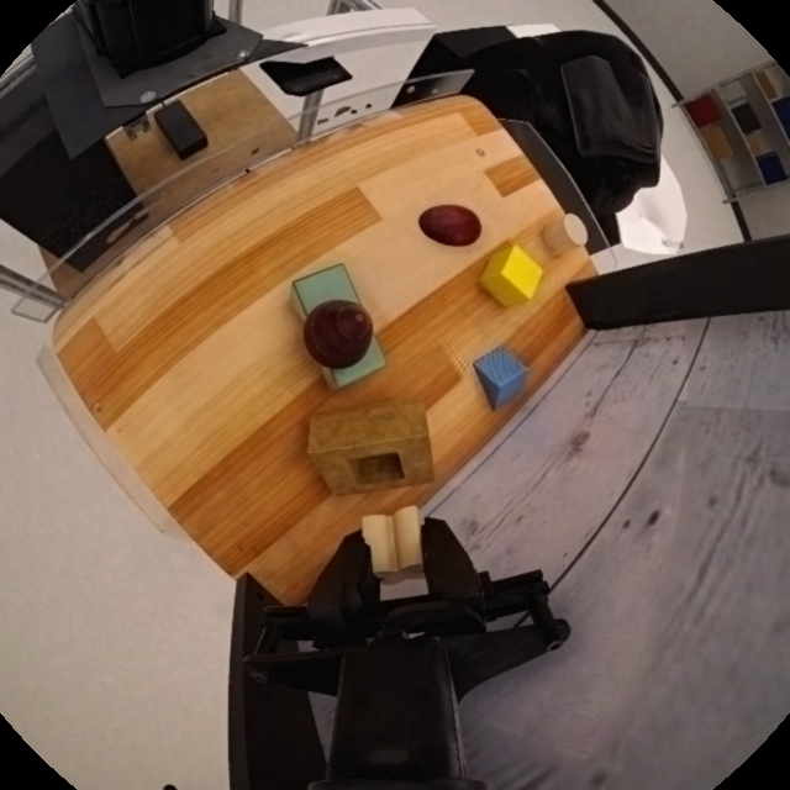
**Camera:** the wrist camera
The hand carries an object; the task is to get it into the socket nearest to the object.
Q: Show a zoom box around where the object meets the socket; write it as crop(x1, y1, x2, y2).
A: crop(270, 380, 520, 630)
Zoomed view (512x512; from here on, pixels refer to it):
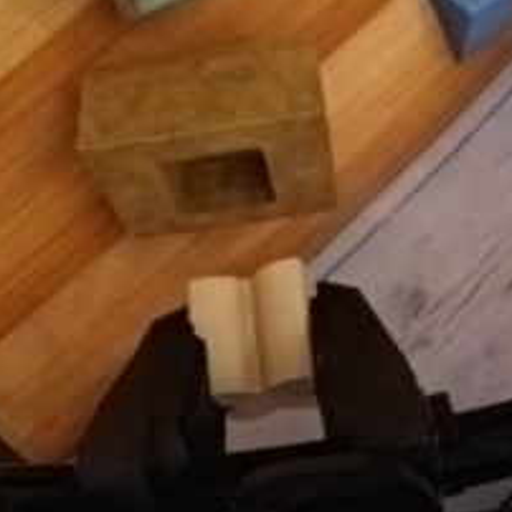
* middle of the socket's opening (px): [219, 183]
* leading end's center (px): [258, 290]
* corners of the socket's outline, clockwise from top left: [155, 163], [261, 147], [276, 202], [181, 216]
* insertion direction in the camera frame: [-0.08, -0.70, 0.71]
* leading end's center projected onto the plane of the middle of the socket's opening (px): [247, 172]
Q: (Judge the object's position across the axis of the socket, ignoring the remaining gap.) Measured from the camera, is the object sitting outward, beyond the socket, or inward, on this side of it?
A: Inward
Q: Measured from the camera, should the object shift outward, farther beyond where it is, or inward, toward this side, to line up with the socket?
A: Outward
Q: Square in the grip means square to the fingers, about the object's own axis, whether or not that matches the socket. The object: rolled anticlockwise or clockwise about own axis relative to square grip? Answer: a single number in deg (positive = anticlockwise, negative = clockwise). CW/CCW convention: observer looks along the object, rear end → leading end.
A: 9
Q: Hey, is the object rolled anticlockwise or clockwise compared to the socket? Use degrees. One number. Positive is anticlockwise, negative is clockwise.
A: 9
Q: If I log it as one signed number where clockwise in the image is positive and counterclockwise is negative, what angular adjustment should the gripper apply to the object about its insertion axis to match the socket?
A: 9°
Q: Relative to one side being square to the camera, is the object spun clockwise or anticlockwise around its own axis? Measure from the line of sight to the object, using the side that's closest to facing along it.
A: anticlockwise
